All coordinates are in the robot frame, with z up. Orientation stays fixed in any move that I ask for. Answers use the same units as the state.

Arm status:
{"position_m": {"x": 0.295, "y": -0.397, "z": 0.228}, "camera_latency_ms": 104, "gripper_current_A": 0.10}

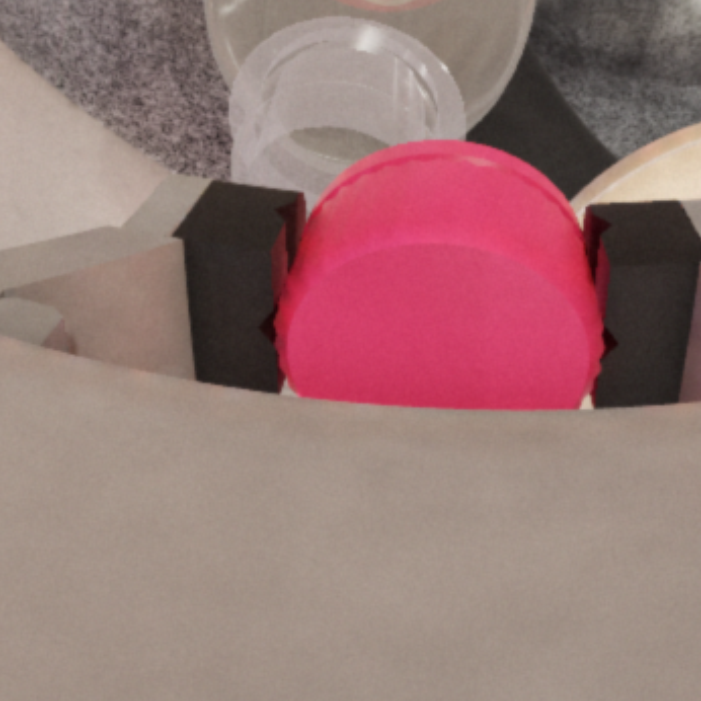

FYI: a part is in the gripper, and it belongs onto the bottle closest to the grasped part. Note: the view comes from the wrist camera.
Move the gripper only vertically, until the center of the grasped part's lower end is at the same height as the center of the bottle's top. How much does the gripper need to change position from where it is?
{"x": 0.000, "y": 0.000, "z": -0.011}
